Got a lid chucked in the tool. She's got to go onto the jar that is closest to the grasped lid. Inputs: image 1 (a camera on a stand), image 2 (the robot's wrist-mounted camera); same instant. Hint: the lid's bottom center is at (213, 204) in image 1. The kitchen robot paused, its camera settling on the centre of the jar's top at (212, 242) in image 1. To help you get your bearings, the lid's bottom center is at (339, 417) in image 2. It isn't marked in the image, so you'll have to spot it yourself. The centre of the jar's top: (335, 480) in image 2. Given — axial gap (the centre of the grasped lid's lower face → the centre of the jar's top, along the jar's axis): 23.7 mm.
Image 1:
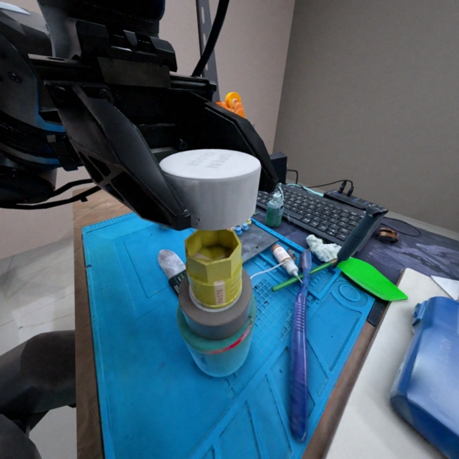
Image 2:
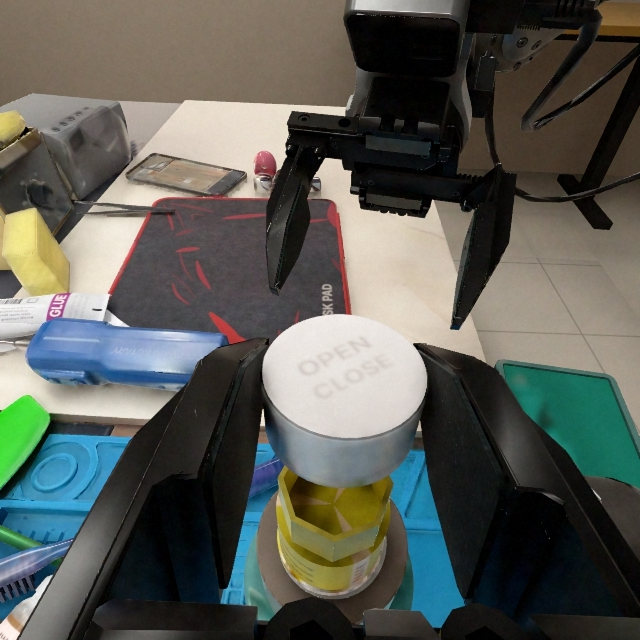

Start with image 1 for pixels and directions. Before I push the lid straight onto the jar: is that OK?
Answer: Not yet. Move the lid 2 mm to the left and 3 mm away from the viewer. Then push it straight on.
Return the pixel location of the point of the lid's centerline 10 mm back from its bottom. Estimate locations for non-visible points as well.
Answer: (212, 180)
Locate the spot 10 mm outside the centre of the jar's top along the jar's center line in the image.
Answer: (211, 226)
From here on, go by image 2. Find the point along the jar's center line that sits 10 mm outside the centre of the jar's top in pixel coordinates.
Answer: (337, 461)
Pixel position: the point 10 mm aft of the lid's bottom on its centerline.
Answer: (342, 389)
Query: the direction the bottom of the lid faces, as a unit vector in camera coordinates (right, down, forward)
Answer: [-0.02, 0.75, 0.66]
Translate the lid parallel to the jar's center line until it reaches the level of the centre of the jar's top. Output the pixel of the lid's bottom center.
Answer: (335, 467)
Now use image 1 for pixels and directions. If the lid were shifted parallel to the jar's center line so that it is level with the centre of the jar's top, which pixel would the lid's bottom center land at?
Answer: (216, 245)
